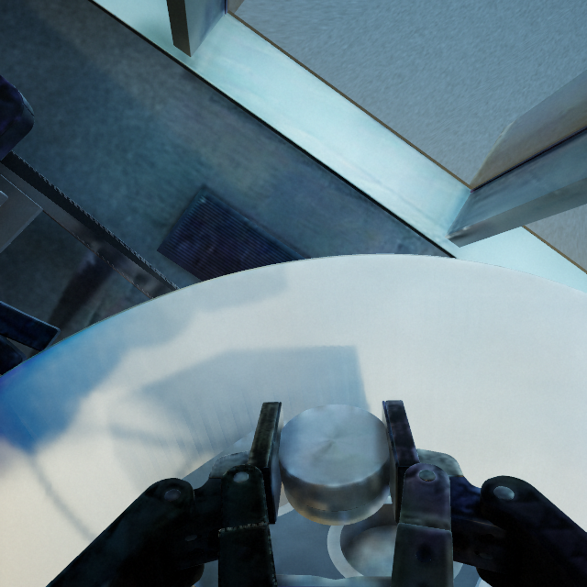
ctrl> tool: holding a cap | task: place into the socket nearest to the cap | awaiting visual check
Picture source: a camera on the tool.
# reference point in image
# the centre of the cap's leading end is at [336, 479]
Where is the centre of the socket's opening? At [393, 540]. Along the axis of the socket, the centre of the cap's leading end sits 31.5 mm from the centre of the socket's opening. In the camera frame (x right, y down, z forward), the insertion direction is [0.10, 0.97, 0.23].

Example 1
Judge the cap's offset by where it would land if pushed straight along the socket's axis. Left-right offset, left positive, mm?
19.1 mm
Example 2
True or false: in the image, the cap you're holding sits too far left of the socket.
True
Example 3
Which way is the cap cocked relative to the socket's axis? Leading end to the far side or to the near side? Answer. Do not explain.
Far side
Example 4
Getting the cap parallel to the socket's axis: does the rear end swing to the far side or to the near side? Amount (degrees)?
Far side, 11 deg
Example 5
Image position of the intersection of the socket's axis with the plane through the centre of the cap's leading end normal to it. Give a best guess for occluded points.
[389, 466]
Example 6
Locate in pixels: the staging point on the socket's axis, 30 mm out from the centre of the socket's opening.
[389, 470]
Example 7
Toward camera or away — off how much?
6.7 mm toward the camera.
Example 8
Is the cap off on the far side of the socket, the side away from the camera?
No
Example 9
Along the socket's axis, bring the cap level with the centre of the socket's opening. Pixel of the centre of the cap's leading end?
[343, 553]
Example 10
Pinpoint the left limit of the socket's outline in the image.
[339, 540]
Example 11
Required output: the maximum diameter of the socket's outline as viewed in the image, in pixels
111 px
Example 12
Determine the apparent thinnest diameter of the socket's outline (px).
81 px
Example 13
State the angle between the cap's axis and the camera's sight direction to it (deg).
44 deg
